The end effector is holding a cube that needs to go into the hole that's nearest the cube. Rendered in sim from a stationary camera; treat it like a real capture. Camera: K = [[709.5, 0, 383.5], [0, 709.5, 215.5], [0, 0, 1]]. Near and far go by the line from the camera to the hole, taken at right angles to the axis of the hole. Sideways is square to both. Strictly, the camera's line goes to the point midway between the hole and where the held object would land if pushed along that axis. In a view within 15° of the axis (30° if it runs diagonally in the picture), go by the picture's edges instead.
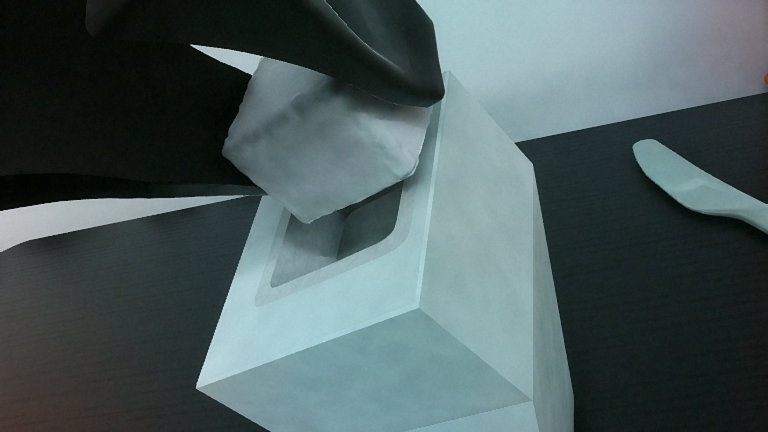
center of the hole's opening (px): [342, 201]
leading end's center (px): [376, 150]
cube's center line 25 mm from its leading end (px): [294, 73]
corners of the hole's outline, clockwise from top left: [302, 176], [415, 112], [394, 235], [266, 292]
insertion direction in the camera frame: [0.65, 0.57, 0.51]
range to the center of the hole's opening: 15.7 cm
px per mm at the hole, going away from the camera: 2.1
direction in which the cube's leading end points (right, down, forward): [0.65, 0.57, 0.49]
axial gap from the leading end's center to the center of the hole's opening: 2.2 mm
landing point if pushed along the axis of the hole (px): [383, 156]
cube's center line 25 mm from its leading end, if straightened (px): [295, 73]
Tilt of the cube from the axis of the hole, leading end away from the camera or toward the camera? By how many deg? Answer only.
toward, 1°
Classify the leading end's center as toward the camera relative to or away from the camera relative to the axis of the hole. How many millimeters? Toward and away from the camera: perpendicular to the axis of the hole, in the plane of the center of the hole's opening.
toward, 0.1 mm
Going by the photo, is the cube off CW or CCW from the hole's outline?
It's off 3° CW.
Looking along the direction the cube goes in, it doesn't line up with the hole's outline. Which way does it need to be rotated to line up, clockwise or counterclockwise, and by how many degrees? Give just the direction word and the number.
counterclockwise 3
